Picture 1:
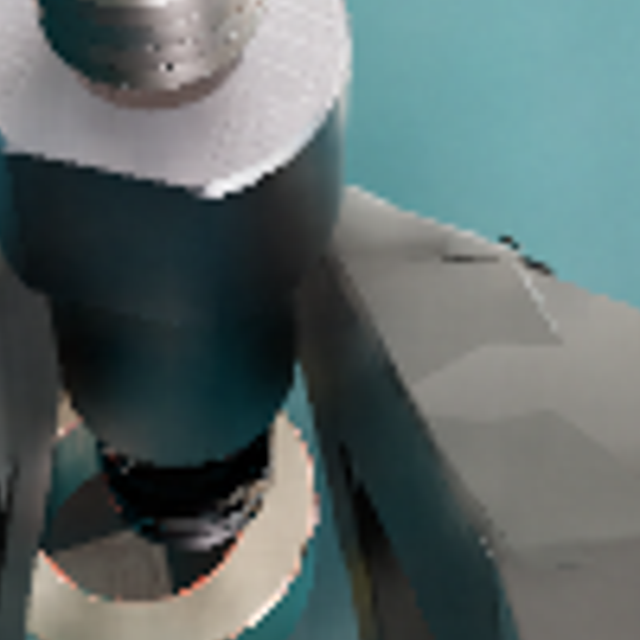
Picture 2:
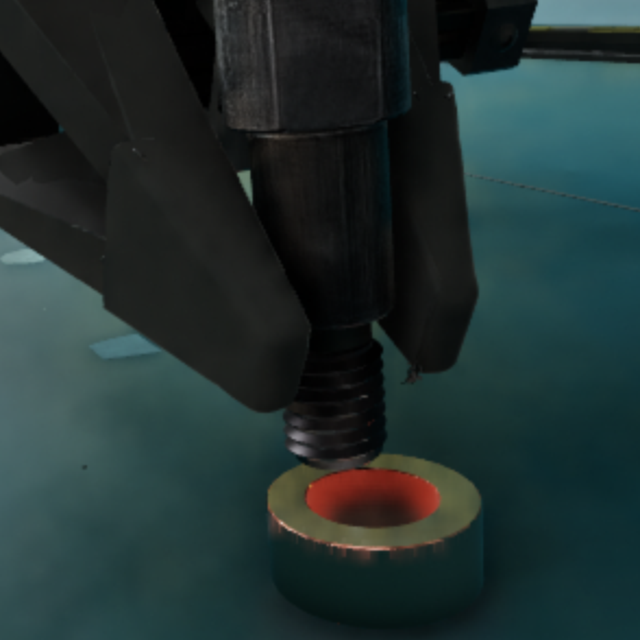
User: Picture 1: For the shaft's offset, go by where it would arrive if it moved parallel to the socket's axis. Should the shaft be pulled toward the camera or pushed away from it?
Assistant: pushed
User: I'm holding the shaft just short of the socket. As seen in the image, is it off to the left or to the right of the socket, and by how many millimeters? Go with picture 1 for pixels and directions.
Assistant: To the right, 3.7 mm
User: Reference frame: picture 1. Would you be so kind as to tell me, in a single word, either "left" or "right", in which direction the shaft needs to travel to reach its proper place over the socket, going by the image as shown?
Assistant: left
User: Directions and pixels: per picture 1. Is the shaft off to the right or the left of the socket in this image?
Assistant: The right
